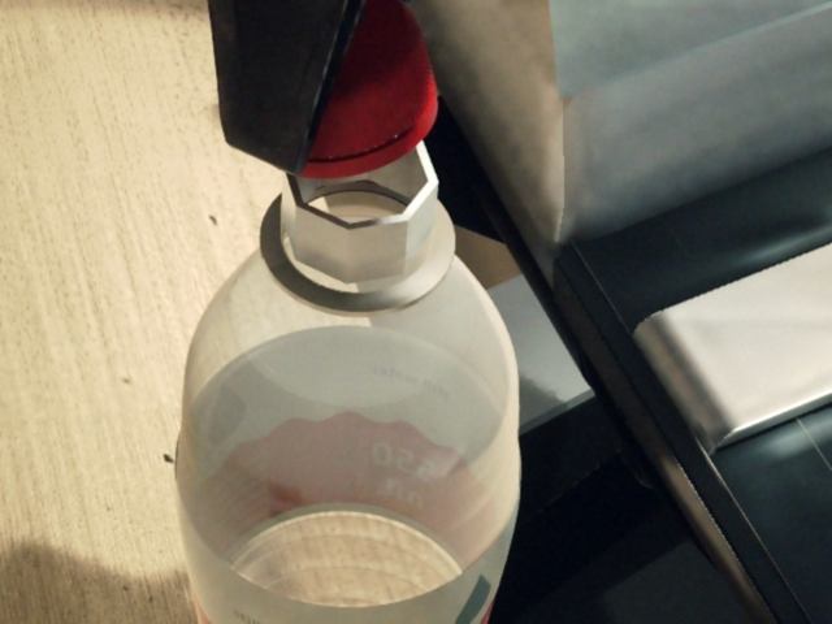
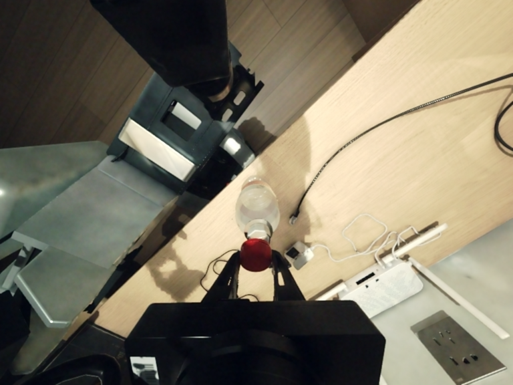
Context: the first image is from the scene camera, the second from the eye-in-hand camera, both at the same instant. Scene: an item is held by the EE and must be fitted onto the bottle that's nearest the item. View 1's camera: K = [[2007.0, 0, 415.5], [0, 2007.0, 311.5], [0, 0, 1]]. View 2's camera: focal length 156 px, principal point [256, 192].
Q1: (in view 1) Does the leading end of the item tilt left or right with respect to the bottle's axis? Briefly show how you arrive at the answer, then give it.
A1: Leading end at [344, 117]
10 mm back along its center line: [332, 68]
If it were straight, that would be at [345, 72]
The difference has a component of 12.7 px left
At about 6.3 px/mm, that's 12.7 / 6.3 = 2.0 mm
Its back end leans asin(2.0 / 10) = 12° that way, so its leading end points right
Answer: Right

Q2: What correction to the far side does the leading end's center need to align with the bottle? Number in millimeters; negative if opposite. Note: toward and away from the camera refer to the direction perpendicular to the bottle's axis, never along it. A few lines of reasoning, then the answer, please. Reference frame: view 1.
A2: View 1: leading end at [344, 117], bottle at [359, 172]
View 2: leading end at [255, 248], bottle at [258, 240]
Let g be the gap along the axis, d the offset away from view 1's camera, and s the offset to the right in view 1
s ≈ -2.7 mm
In view 1 it looks 8.7 mm out along the axis: 0.69 g + 0.72 d = 8.7
In view 2 it looks -3.7 mm across the axis (right is positive): -0.92 d - 0.4 s = -3.7
Solving: g = 7.2 mm, d = 5.2 mm
Answer: -5.2

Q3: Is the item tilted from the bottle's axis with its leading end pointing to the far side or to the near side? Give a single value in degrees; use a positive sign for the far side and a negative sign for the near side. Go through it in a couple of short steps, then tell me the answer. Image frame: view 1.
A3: If it were straight, the item would be seen about 46° from end-on
It's seen about 53° from end-on
Its back end leans 53 - 46 = 7° to the far side, so its leading end points to the near side
Answer: -7
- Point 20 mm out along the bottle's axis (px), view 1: [362, 82]
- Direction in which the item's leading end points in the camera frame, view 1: [0.16, 0.72, 0.68]
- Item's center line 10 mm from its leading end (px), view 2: [255, 257]
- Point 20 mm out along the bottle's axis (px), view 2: [259, 253]
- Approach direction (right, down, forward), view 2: [-0.02, -0.31, 0.95]
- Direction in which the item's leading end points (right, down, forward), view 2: [-0.01, -0.52, 0.85]
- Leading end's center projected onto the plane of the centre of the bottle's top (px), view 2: [255, 244]
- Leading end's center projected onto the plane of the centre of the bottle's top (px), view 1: [343, 149]
